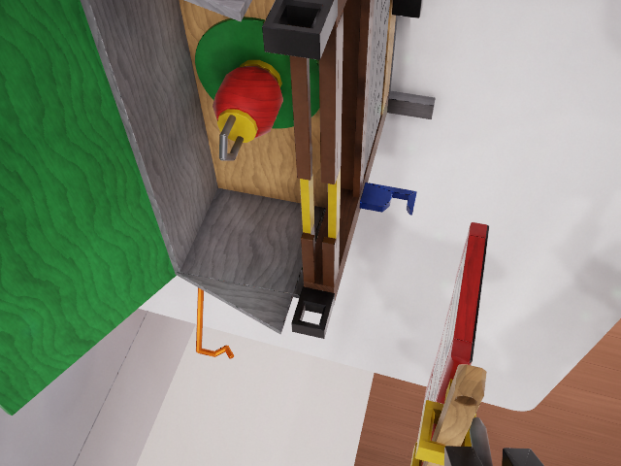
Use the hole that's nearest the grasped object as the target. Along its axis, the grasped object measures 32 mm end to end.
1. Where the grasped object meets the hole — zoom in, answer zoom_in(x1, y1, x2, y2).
zoom_in(440, 366, 540, 466)
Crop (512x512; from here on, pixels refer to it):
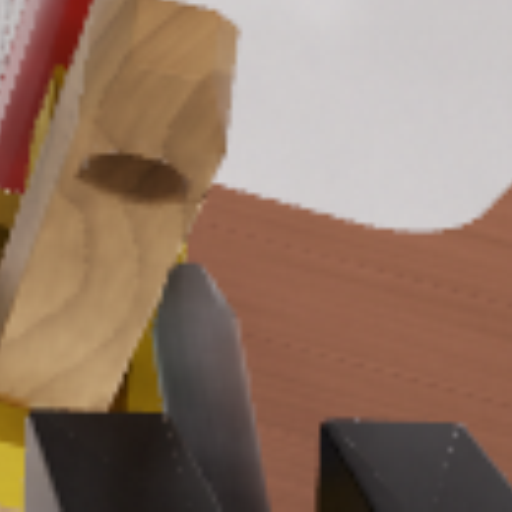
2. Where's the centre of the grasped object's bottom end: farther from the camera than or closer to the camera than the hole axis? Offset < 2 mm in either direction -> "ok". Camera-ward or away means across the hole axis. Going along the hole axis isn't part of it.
farther
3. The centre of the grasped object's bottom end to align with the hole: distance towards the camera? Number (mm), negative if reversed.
+4
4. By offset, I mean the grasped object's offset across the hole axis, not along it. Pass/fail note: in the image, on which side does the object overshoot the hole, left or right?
Right
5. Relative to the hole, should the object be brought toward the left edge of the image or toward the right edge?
It should be brought toward the left edge.
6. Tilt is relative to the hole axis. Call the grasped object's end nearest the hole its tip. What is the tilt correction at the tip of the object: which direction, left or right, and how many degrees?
Right, 14°
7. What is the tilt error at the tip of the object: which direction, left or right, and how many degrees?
Left, 14°
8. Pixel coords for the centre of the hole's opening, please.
(135, 178)
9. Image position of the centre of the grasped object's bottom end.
(185, 267)
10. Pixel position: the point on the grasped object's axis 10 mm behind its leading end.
(209, 418)
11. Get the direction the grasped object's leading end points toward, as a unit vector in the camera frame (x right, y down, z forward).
[0.04, -0.70, 0.71]
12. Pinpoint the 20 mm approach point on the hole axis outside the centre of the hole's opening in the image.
(96, 494)
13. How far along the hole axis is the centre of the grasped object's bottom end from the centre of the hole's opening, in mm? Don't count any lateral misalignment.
3 mm
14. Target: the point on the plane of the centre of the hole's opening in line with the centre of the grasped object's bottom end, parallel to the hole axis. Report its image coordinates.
(190, 217)
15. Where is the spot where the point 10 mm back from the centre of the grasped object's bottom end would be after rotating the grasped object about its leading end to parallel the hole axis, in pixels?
(167, 423)
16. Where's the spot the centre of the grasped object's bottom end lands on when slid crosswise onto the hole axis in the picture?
(129, 228)
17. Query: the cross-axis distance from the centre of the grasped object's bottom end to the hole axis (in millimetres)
6 mm
